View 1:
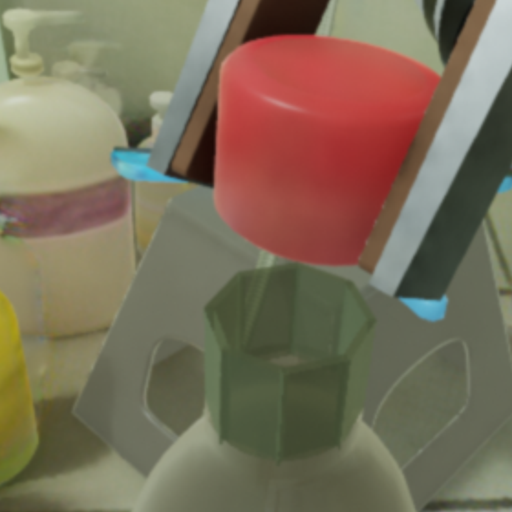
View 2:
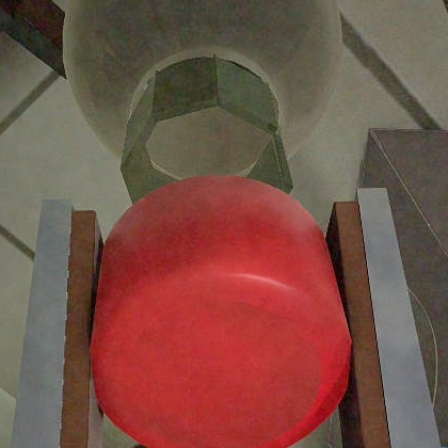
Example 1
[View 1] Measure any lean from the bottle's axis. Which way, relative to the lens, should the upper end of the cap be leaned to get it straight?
Toward the lens
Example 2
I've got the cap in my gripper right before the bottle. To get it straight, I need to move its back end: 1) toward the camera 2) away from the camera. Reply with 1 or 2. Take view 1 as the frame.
1
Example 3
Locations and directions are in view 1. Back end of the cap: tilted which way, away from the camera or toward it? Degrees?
Away from the camera, 4°
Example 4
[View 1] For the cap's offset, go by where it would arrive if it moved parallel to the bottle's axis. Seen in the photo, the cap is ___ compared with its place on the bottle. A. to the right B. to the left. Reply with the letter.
A
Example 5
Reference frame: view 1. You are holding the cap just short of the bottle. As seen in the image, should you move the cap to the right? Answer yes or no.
No
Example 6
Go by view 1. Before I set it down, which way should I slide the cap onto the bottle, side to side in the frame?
Left
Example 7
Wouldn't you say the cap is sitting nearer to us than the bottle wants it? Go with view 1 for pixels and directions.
No
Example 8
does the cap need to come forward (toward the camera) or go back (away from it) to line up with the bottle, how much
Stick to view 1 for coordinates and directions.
forward, 5.5 mm
